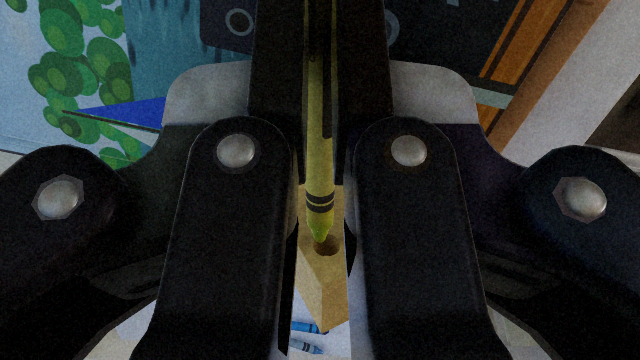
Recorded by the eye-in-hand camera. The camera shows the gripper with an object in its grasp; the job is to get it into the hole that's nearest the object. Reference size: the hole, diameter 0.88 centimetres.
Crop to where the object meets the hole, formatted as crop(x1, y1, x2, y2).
crop(270, 180, 390, 300)
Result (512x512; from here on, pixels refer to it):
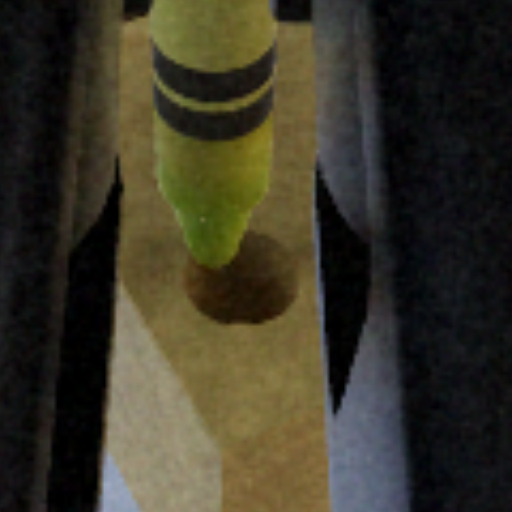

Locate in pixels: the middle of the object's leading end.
(213, 256)

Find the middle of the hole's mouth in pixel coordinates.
(241, 277)

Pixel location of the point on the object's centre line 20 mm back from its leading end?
(214, 69)

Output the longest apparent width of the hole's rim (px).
118 px

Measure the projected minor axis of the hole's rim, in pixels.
95 px

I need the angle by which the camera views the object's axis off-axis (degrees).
37°

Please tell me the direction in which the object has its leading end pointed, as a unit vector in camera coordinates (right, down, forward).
[0.00, 0.71, 0.70]

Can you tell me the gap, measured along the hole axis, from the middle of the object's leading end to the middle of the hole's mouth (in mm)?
2.3 mm

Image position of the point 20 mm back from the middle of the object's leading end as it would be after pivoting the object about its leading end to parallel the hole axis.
(214, 67)

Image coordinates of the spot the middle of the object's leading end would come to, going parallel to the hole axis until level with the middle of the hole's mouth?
(213, 276)

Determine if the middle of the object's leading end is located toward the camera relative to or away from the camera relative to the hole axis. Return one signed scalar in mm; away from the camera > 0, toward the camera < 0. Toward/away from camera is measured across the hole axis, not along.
0.1

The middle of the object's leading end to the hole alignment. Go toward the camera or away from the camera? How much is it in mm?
toward, 0.1 mm

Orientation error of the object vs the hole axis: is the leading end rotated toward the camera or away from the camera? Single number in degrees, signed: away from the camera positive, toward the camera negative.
1

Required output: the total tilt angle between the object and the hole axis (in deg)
1°
